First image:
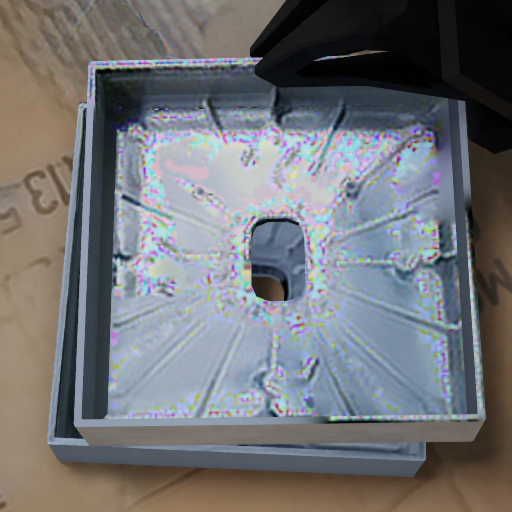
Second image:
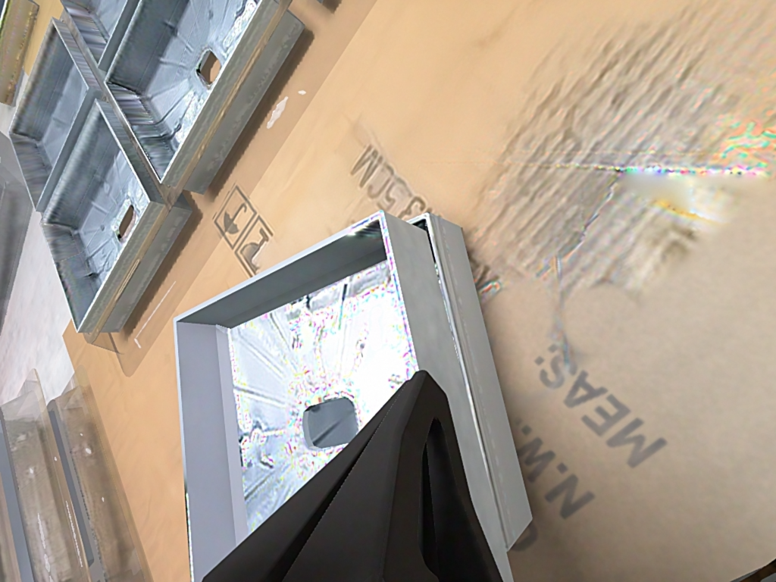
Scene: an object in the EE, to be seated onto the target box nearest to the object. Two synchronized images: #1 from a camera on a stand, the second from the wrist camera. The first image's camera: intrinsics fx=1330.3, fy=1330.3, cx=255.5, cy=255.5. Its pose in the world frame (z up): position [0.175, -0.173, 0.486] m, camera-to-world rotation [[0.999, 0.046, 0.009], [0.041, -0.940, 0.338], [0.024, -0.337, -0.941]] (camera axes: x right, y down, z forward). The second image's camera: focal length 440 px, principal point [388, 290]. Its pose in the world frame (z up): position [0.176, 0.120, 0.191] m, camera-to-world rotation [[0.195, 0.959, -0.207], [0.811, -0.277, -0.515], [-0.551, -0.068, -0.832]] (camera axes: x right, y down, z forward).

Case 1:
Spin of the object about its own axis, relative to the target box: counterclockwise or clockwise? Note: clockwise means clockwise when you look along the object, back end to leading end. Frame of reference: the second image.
Counterclockwise
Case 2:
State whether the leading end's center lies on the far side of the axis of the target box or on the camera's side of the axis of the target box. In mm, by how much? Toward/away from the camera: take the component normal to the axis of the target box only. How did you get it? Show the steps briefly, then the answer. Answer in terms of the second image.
The second image: leading end at [333, 423], target box at [338, 394]
The first image: leading end at [278, 262], target box at [244, 273]
Let g be the gap along the axis, d the offset away from the second image's camera, and s the offset downward in the second image
s ≈ 11.8 mm
In the second image it looks 3.8 mm out along the axis: 0.65 g + 0.76 d - 0.03 s = 3.8
In the first image it looks 4.4 mm out along the axis: 0.33 g - 0.94 d + 0.04 s = 4.4
Solving: g = 8.0 mm, d = -1.4 mm
Final answer: 1.4 mm to the camera's side
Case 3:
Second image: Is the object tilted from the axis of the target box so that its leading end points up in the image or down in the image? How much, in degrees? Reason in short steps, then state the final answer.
Leading end at [333, 423]
30 mm back along its center line: [281, 431]
If it were straight, that would be at [282, 437]
The difference has a component of 5.5 px up in the image
At about 2.71 px/mm, that's 5.5 / 2.71 = 2.0 mm
Its back end leans asin(2.0 / 30) = 4° that way, so its leading end points down in the image
Final answer: 4° down
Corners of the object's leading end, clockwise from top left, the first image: [101, 101], [452, 92], [474, 441], [88, 447]
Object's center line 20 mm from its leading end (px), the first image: [276, 243]
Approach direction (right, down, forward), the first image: [-0.02, 0.34, 0.94]
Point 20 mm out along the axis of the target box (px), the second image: [307, 400]
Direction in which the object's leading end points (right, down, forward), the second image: [0.56, 0.13, 0.82]
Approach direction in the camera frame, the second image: [0.55, 0.07, 0.83]
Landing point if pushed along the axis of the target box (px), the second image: [345, 419]
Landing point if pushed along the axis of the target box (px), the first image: [277, 270]
